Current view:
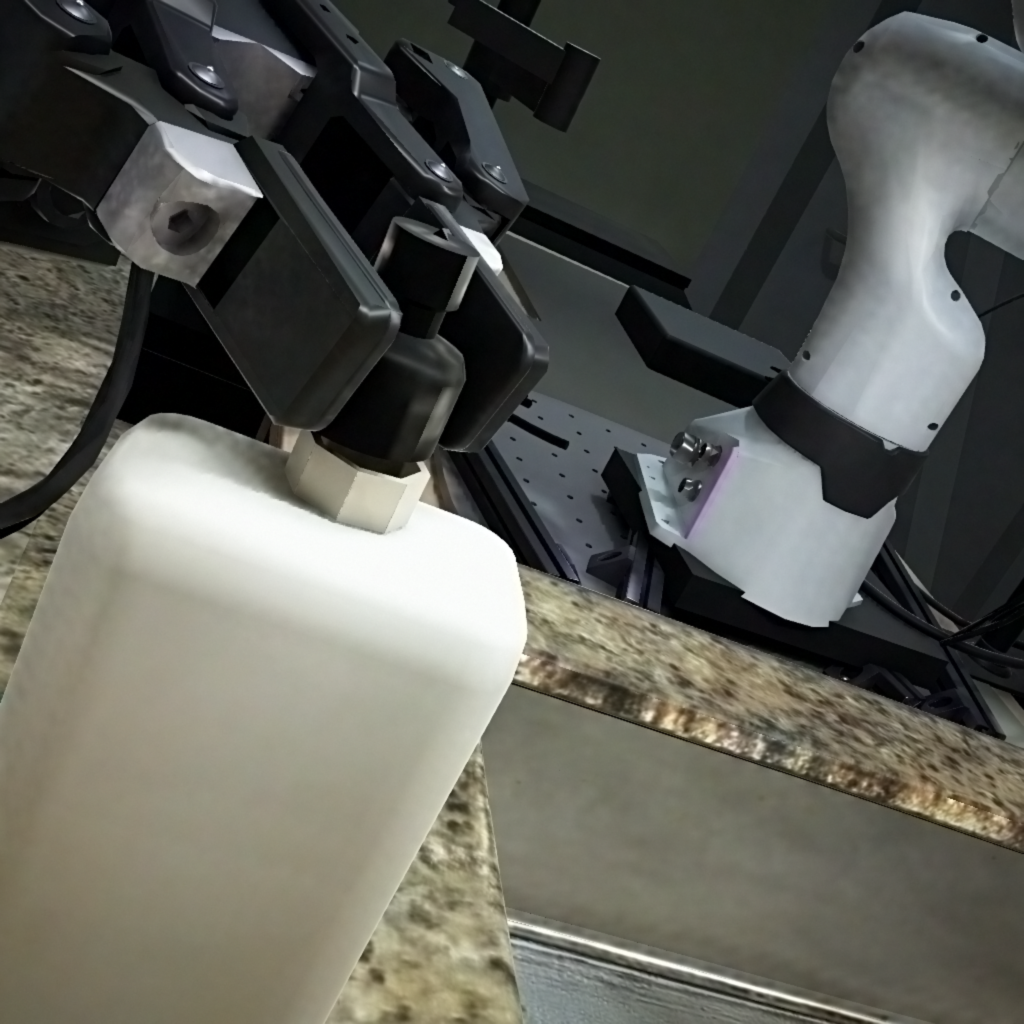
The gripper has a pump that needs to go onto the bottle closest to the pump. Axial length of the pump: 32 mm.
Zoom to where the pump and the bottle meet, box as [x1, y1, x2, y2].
[210, 160, 660, 610]
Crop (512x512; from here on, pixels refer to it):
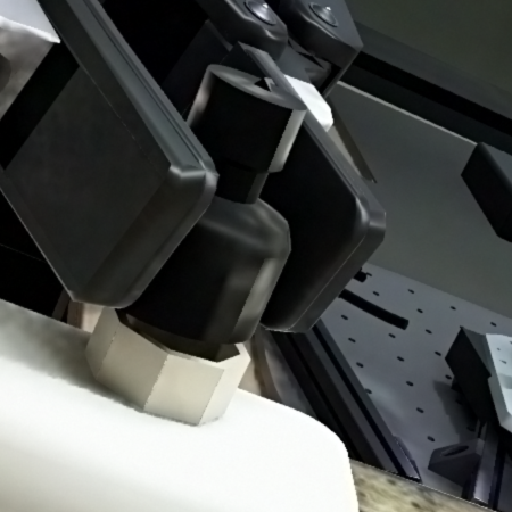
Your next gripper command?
Move the pump 2.6 mm right and 1.3 mm closer to the camera. Then guide it straight on.
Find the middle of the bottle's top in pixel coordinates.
(180, 327)
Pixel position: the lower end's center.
(168, 303)
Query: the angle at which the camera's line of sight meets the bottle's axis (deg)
69°
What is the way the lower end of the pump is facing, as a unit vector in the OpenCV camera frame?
[-0.41, 0.85, 0.35]
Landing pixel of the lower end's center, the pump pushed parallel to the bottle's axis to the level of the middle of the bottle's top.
(163, 315)
